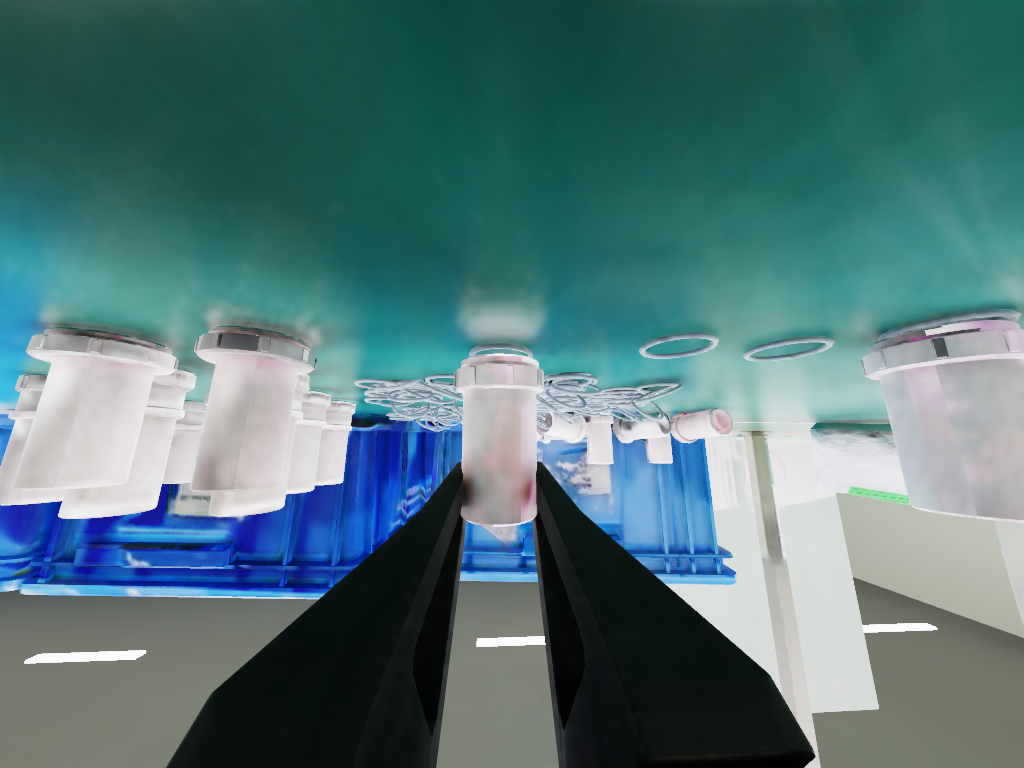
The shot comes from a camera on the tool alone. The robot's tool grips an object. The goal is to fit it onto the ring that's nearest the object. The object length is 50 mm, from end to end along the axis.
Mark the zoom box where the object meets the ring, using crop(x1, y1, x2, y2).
crop(350, 260, 670, 580)
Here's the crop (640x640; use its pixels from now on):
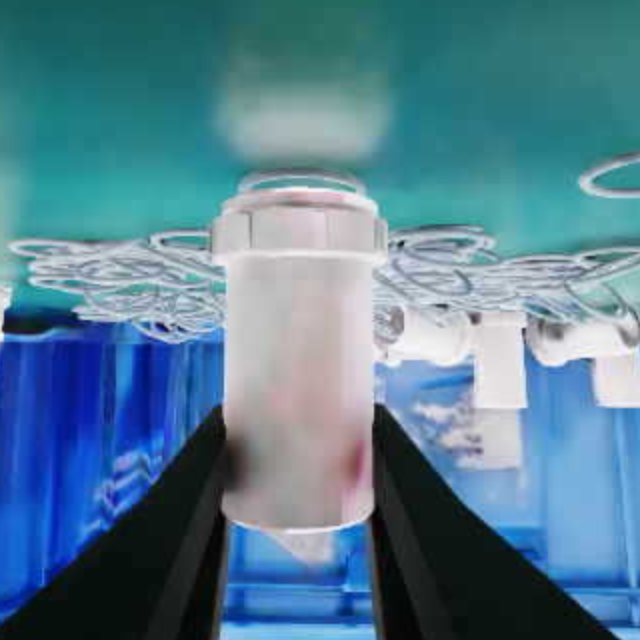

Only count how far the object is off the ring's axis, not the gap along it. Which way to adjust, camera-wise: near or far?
Far.

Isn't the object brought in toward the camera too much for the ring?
Yes

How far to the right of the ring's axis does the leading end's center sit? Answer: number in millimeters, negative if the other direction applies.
-0.3

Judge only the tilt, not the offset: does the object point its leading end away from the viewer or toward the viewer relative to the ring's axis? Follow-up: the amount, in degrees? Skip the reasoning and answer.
4 degrees toward
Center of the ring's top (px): [302, 195]
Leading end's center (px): [300, 204]
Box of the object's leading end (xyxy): [222, 186, 377, 217]
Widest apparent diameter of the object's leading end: 155 px
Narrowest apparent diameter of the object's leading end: 32 px
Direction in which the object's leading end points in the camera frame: [0.00, -0.99, 0.13]

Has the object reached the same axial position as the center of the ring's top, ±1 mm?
No
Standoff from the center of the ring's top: 4.6 mm
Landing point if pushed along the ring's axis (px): [300, 178]
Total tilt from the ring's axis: 4 degrees
